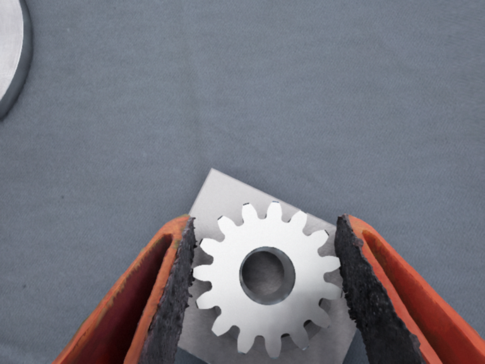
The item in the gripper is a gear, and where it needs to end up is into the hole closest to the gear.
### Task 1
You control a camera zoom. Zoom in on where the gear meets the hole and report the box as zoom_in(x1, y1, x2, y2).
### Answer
zoom_in(100, 104, 360, 364)
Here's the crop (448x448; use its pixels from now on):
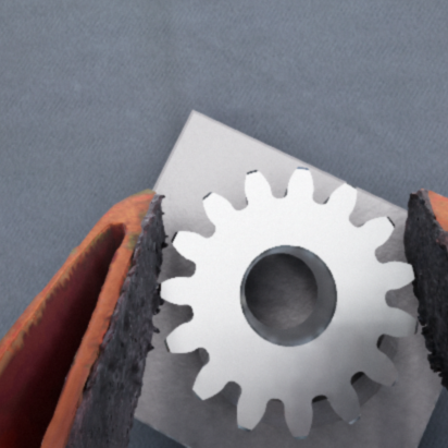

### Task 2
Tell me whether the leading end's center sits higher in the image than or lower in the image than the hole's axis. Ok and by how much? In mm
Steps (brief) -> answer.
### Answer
Leading end at (280, 290), hole at (295, 320)
Gap along the axis ≈ 5.4 mm
Pushed straight in, it lands at (281, 287)
Its miss has a component of 32.8 px up in the image
Scale that way ≈ 4.8 px/mm
Offset = 32.8 / 4.8 = 6.8 mm
=> 6.8 mm higher

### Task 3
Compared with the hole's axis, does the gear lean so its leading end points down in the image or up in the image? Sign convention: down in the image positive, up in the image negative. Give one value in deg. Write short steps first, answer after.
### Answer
Leading end at (280, 290)
20 mm back along its center line: (286, 293)
If it were straight, that would be at (279, 306)
The difference has a component of 12.6 px up in the image
At about 6.04 px/mm, that's 12.6 / 6.04 = 2.1 mm
Its back end leans asin(2.1 / 20) = 6° that way, so its leading end points down in the image
=> 6

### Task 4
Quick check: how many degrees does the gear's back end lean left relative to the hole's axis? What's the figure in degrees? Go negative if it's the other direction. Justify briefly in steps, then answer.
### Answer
Leading end at (280, 290)
20 mm back along its center line: (286, 293)
If it were straight, that would be at (279, 306)
The difference has a component of 6.8 px right
At about 5.84 px/mm, that's 6.8 / 5.84 = 1.2 mm
Its back end leans asin(1.2 / 20) = 3° that way, so its leading end points left
=> -3

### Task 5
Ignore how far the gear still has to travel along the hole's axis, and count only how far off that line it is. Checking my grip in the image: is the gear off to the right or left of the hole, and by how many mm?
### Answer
Left, 3.0 mm

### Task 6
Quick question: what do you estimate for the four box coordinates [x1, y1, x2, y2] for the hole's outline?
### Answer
[194, 217, 398, 429]

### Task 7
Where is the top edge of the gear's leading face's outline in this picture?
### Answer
(279, 188)

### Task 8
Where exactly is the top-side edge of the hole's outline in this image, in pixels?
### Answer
(294, 216)

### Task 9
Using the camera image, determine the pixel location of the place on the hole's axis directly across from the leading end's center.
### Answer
(296, 325)
